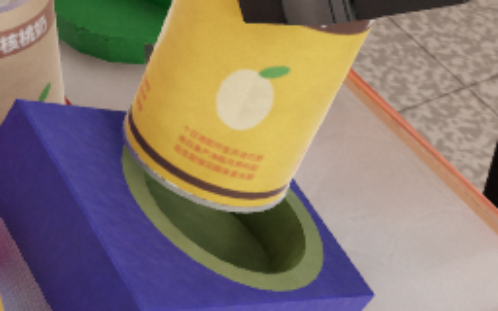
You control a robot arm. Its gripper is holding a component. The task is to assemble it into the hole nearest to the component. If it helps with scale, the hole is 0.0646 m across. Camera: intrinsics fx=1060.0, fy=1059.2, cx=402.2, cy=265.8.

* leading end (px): (207, 154)
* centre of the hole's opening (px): (227, 203)
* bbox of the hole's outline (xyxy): [143, 138, 305, 273]
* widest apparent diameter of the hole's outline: 188 px
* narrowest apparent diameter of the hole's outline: 95 px
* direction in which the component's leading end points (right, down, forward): [-0.45, 0.72, 0.52]
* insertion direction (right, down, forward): [-0.59, 0.66, 0.46]
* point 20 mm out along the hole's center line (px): (258, 163)
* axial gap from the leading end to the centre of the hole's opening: 5.9 mm
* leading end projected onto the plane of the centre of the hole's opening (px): (199, 166)
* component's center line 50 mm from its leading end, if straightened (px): (284, 46)
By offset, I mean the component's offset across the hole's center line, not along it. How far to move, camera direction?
9.5 mm toward the camera.
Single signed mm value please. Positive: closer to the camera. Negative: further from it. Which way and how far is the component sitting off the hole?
-9.5
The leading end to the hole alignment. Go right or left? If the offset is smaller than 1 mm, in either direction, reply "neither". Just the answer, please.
right
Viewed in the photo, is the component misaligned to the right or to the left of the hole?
Left
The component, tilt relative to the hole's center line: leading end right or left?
right
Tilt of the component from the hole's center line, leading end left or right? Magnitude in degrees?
right, 9 degrees
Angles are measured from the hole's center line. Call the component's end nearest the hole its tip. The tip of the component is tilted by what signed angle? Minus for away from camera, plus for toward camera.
-3°
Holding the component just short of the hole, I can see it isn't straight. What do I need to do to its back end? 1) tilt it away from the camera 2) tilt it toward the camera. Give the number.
1
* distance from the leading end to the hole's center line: 18.2 mm
